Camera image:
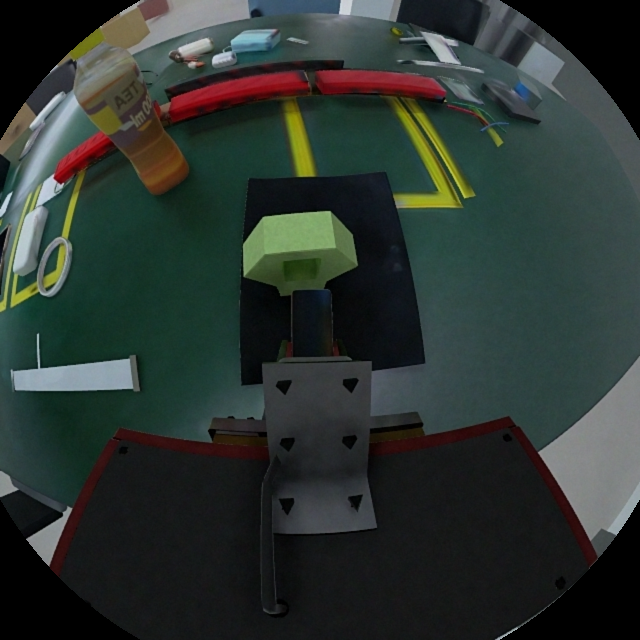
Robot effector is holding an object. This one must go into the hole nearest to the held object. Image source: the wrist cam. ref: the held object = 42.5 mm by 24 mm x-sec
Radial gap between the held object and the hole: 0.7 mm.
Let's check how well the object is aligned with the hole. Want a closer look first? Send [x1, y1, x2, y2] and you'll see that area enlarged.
[210, 220, 380, 390]
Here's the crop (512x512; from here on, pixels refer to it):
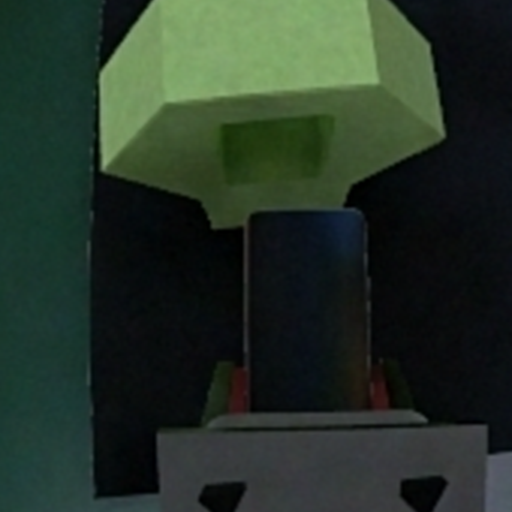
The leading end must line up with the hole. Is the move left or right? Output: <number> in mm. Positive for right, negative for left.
-4.9
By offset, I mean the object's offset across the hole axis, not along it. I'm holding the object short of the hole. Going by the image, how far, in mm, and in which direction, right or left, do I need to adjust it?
4.9 mm, left
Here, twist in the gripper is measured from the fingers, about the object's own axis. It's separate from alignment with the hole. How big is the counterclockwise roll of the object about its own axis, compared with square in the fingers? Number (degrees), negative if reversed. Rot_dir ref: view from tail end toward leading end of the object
0
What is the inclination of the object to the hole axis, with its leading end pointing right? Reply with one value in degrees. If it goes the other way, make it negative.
5
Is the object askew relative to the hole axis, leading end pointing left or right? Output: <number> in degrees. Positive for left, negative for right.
-5
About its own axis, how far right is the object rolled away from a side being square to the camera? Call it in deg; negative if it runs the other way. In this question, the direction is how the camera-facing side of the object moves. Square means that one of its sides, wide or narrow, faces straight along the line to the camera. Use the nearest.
1
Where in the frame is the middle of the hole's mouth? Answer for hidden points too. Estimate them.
(274, 154)
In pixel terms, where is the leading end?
(304, 229)
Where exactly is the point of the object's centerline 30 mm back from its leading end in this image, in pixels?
(306, 364)
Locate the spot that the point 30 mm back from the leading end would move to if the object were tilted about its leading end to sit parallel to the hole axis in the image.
(318, 363)
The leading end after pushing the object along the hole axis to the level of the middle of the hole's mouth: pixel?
(295, 152)
